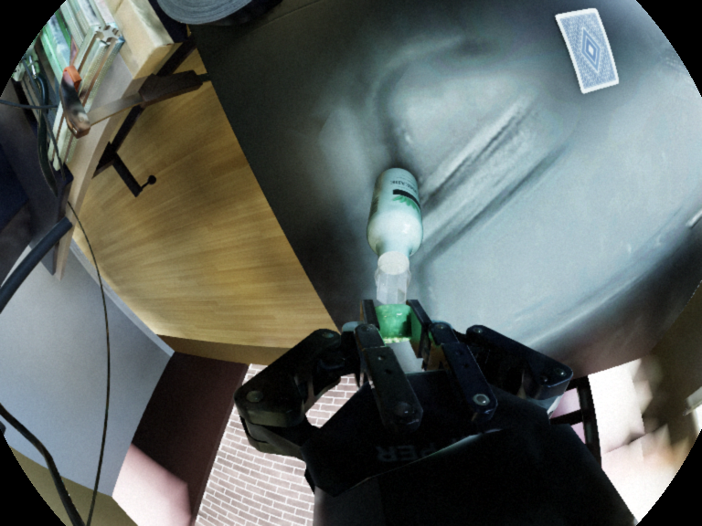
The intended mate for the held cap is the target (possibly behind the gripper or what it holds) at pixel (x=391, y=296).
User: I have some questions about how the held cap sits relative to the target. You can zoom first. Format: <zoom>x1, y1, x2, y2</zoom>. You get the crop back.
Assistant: <zoom>330, 270, 430, 370</zoom>
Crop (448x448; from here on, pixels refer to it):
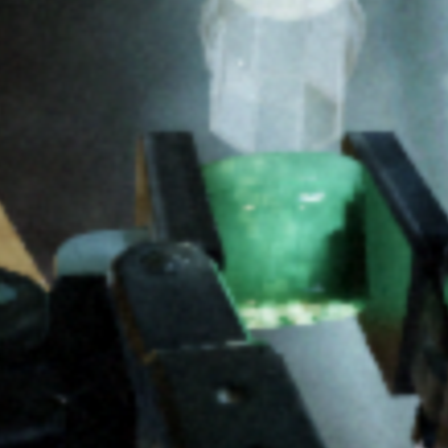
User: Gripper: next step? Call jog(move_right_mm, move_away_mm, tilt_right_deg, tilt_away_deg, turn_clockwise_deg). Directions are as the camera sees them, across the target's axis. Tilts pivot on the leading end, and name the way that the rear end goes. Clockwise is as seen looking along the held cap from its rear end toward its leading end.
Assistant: jog(0.2, 0.3, -8, -24, 0)
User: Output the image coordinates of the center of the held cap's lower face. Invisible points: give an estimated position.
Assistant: (271, 174)
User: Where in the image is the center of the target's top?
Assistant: (276, 116)
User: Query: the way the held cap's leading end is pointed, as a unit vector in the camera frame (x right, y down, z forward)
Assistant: [-0.02, -0.91, 0.41]
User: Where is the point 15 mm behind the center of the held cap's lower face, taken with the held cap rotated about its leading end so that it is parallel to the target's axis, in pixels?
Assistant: (264, 264)
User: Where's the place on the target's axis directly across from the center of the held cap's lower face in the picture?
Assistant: (272, 176)
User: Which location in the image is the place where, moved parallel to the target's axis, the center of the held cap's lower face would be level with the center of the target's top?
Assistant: (275, 114)
